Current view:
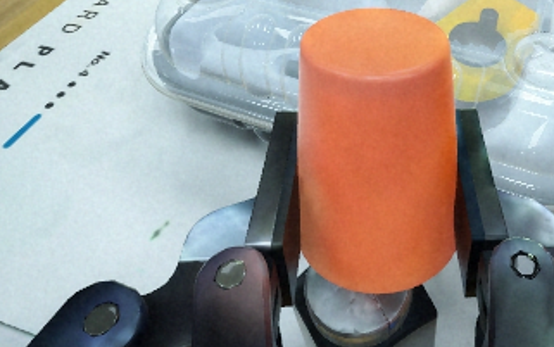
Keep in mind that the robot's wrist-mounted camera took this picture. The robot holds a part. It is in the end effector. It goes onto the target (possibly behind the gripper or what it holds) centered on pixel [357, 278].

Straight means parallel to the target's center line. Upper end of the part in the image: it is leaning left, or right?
right
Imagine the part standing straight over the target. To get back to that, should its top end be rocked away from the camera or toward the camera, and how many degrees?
Toward the camera, 14 degrees.
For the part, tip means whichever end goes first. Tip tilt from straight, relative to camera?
14° toward the camera.
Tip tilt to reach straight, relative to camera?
14° away from the camera.
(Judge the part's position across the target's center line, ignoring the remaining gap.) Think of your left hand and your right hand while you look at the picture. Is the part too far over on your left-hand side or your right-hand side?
It's too far over on the right-hand side.
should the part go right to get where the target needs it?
no
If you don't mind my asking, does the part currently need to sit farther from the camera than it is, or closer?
closer
